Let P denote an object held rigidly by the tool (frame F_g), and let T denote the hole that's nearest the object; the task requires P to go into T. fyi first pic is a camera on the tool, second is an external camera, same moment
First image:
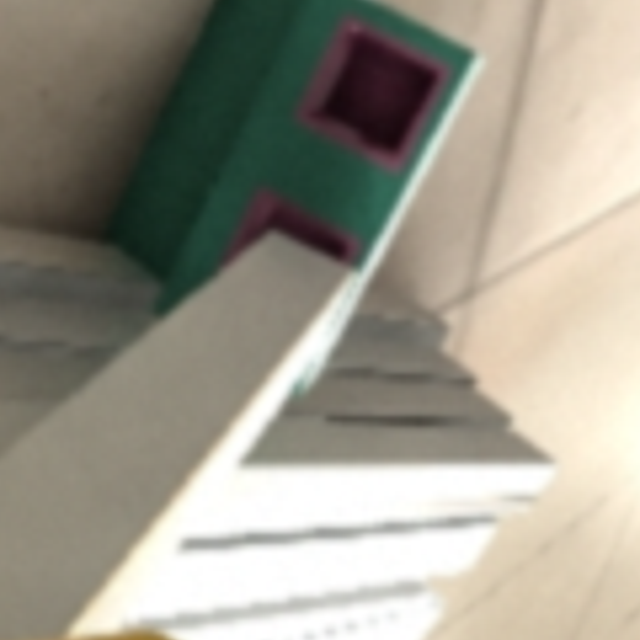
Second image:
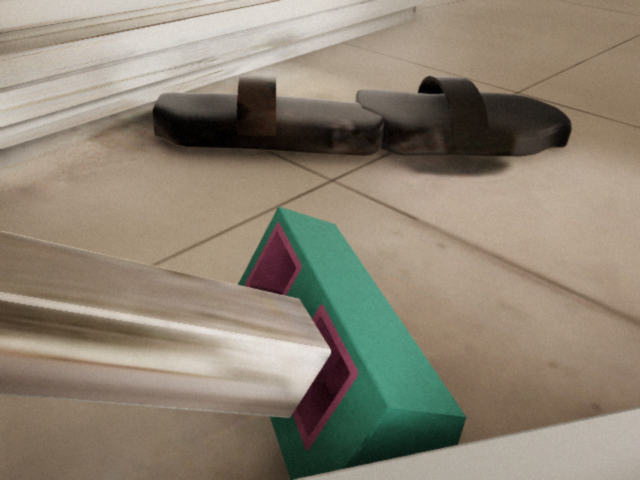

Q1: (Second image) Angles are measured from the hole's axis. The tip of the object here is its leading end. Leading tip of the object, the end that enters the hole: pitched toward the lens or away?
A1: Away
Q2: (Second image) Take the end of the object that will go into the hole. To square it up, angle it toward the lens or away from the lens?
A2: Toward the lens
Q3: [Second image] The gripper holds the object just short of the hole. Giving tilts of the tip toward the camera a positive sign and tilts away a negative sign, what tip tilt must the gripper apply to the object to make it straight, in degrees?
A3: +4°
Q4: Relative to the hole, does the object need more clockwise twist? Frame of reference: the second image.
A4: Yes.
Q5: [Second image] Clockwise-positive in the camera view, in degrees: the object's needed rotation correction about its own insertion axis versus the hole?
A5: 2°
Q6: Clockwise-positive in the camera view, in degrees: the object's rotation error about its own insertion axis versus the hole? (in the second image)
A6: -2°
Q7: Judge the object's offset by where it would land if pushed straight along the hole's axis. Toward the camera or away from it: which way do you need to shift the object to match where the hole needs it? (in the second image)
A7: Away
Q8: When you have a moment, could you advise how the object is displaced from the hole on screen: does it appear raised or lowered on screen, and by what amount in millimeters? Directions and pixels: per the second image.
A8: Raised, 3.9 mm
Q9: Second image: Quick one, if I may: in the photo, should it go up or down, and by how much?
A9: Down, 3.9 mm
